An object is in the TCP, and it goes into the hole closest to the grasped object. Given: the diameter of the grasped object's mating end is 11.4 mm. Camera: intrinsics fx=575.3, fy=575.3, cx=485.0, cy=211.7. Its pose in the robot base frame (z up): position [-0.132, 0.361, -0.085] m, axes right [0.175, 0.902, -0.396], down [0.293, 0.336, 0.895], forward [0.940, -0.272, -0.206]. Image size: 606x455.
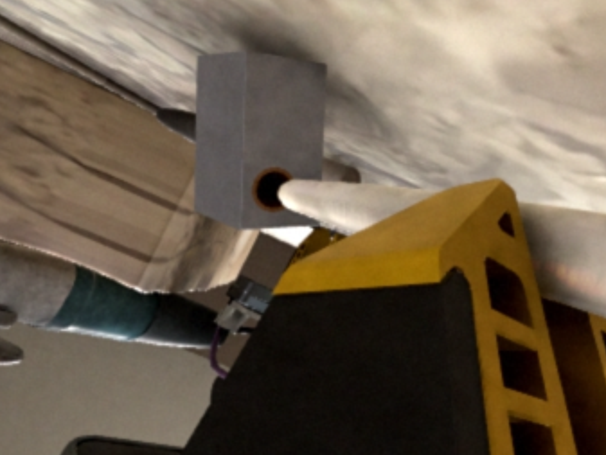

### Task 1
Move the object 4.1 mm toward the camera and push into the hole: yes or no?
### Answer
No. That move goes the wrong way. Move the object 4.1 mm away from the camera. Then guide it straight in.
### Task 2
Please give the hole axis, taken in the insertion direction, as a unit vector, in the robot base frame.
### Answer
[0.49, -0.87, 0.00]
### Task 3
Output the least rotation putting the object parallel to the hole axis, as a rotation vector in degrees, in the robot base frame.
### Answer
[1, 1, 1]
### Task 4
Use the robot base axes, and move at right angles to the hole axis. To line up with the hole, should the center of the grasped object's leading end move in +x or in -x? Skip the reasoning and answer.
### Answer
+x
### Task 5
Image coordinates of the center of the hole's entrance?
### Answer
(274, 189)
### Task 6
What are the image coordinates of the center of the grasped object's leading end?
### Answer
(287, 192)
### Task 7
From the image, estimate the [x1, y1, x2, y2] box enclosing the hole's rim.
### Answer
[256, 171, 291, 207]
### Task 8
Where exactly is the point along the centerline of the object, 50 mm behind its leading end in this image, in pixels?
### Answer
(385, 215)
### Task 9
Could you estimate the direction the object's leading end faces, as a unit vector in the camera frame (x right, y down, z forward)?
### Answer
[-0.72, -0.13, 0.68]
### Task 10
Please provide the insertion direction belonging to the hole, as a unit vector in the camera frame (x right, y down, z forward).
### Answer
[-0.70, -0.15, 0.70]
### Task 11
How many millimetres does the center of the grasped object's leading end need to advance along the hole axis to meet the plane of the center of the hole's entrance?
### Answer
17.2 mm
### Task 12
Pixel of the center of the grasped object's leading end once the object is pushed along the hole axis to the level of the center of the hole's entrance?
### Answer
(262, 186)
